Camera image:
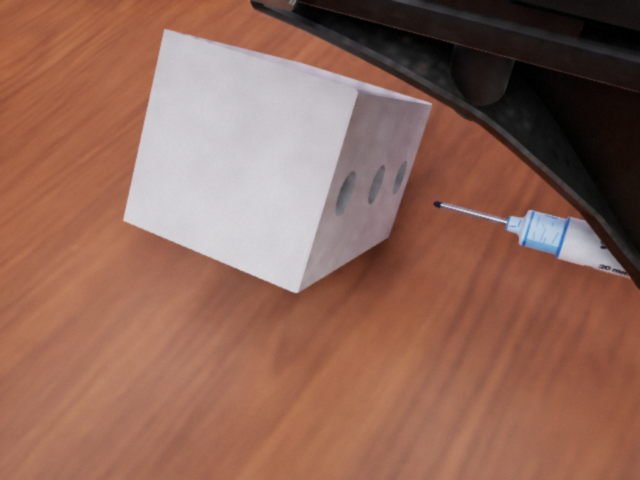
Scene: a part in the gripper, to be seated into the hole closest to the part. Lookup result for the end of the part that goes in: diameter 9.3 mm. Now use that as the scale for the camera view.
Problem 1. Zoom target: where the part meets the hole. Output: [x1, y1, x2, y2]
[290, 70, 580, 360]
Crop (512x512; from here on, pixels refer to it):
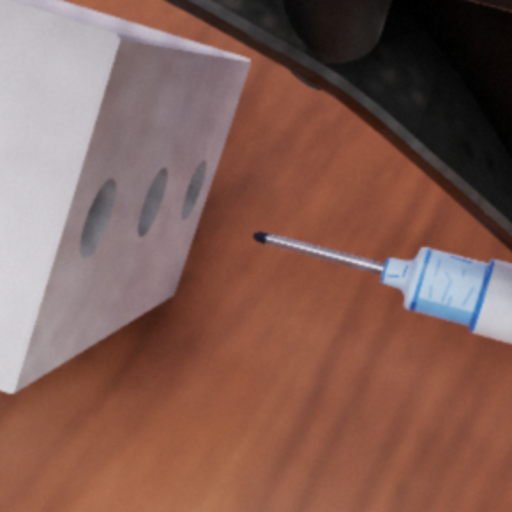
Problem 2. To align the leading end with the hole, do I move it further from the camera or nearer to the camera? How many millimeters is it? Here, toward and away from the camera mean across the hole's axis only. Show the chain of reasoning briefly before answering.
Leading end at (253, 235), hole at (152, 202)
Gap along the axis ≈ 16.0 mm
Pushed straight in, it lands at (154, 200)
Its miss has a component of 0.6 px further from the camera
Scale that way ≈ 1.49 px/mm
Offset = 0.6 / 1.49 = 0.4 mm
Answer: 0.4 mm nearer
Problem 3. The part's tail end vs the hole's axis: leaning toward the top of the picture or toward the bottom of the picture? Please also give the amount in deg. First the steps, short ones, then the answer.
Leading end at (253, 235)
30 mm back along its center line: (459, 290)
If it were straight, that would be at (454, 306)
The difference has a component of 17.2 px toward the top of the picture
At about 7.15 px/mm, that's 17.2 / 7.15 = 2.4 mm
Its tail end leans asin(2.4 / 30) = 5° that way, so its leading end points toward the bottom of the picture
Answer: 5° up
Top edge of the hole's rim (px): (165, 167)
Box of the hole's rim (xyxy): [137, 167, 167, 237]
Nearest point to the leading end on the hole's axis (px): (252, 238)
